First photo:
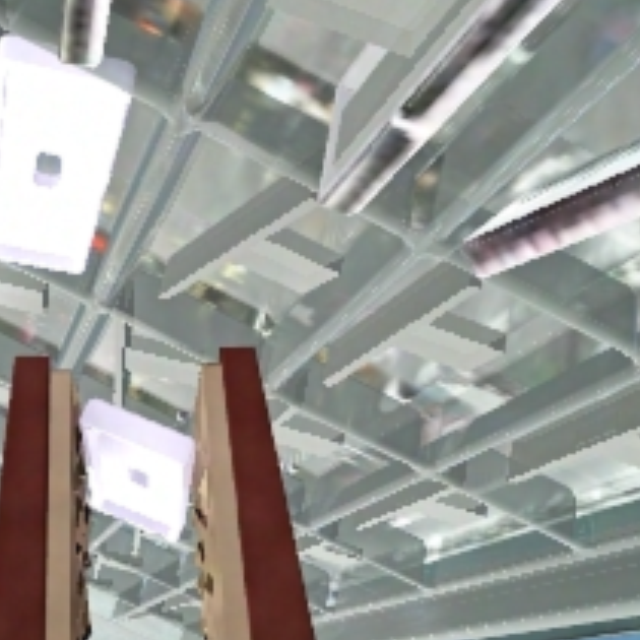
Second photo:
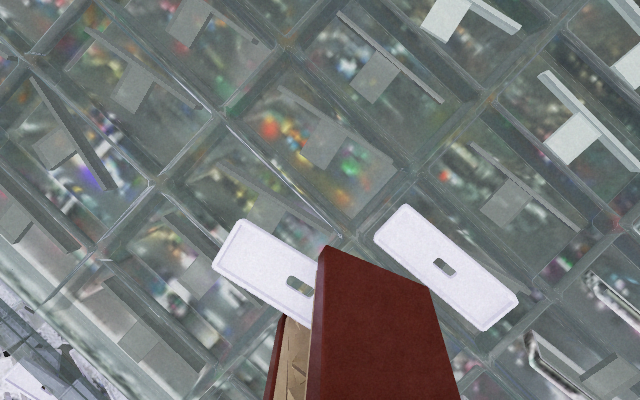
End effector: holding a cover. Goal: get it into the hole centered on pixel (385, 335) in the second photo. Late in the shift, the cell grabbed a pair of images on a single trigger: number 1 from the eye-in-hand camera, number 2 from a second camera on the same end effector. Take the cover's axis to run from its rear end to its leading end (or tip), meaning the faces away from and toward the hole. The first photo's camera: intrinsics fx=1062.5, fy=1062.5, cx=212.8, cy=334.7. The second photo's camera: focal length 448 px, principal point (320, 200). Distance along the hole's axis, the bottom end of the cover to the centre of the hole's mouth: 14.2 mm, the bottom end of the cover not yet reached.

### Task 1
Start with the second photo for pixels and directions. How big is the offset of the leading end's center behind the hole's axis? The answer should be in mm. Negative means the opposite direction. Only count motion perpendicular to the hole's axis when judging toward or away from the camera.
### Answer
-16.5
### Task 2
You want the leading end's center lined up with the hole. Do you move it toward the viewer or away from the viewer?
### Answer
Away
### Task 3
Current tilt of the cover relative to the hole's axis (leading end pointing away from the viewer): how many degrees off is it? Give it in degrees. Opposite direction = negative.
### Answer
1
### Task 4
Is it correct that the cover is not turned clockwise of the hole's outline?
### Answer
Yes
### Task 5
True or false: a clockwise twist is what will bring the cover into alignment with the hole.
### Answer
True
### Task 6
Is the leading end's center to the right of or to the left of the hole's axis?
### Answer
Left
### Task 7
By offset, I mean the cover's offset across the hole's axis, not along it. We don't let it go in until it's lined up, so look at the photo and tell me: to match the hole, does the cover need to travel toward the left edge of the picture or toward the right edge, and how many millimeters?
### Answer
Toward the right edge, 18.2 mm
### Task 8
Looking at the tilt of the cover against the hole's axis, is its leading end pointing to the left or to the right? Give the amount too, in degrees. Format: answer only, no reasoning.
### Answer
Right, 1°
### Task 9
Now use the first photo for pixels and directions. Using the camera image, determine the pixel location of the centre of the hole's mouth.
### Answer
(231, 280)
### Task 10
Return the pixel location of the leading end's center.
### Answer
(144, 465)
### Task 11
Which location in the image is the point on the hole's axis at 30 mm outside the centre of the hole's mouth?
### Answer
(108, 551)
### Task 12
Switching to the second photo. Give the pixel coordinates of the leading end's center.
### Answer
(300, 285)
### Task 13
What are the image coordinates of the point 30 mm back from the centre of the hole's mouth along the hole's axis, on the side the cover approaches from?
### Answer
(404, 394)
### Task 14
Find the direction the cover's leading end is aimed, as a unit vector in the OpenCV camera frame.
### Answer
[0.06, -0.02, 1.00]
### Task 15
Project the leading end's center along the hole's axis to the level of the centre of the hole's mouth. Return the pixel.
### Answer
(305, 271)
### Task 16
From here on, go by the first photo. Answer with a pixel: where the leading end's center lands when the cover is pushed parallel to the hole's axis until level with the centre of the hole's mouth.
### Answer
(190, 363)
